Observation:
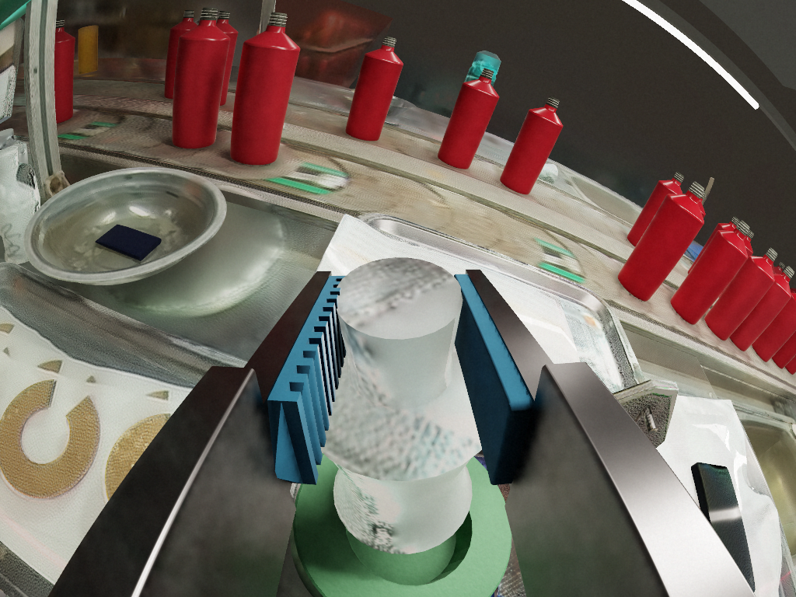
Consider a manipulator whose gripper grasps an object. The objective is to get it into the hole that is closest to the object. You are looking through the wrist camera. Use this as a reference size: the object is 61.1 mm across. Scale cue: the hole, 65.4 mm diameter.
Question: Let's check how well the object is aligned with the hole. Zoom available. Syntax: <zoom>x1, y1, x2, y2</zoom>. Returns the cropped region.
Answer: <zoom>260, 117, 740, 597</zoom>
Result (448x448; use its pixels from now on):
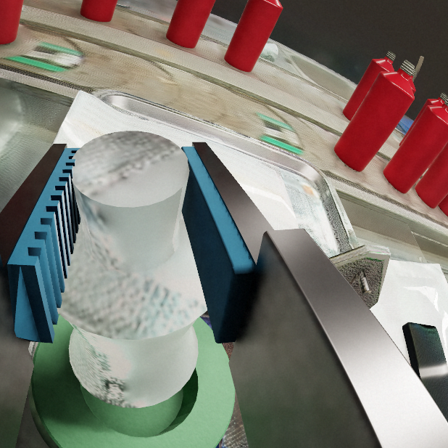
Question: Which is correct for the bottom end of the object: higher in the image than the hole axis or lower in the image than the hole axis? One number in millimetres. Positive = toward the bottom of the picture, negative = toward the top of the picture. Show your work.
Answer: Leading end at (133, 346), hole at (141, 378)
Gap along the axis ≈ 23.1 mm
Pushed straight in, it lands at (120, 360)
Its miss has a component of 16.5 px toward the top of the picture
Scale that way ≈ 1.73 px/mm
Offset = 16.5 / 1.73 = 9.5 mm
=> -9.5
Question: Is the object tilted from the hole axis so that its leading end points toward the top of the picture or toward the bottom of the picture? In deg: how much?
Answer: 0°
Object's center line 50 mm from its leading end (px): (132, 297)
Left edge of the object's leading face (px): (68, 345)
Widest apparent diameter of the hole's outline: 121 px
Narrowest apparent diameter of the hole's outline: 110 px
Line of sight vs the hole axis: 24°
